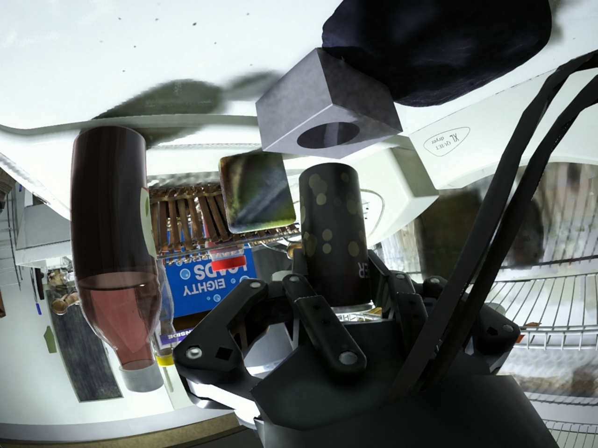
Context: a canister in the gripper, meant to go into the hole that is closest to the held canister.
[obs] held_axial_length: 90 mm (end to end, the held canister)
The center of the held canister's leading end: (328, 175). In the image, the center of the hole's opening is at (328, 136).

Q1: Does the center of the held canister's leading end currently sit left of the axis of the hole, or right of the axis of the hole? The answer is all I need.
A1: left

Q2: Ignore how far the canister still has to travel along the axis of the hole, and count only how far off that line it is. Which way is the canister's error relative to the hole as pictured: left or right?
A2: Left

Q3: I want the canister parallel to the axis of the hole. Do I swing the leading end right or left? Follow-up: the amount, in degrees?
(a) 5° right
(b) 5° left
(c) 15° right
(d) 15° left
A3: b

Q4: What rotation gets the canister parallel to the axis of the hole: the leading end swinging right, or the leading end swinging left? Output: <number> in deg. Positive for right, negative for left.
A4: -5

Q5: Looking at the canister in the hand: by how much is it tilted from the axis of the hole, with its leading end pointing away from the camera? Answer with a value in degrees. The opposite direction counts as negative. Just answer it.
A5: 13

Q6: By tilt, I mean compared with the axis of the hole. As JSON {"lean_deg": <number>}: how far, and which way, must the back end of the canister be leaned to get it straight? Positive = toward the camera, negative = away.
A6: {"lean_deg": -13}

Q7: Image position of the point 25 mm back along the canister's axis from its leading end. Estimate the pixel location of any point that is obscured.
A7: (332, 209)

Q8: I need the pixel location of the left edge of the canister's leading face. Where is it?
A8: (299, 179)

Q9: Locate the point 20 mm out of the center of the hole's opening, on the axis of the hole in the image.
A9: (334, 162)

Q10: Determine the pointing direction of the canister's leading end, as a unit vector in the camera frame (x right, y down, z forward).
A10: [-0.06, -0.96, 0.28]

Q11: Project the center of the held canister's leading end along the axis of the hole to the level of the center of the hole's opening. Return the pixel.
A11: (319, 138)
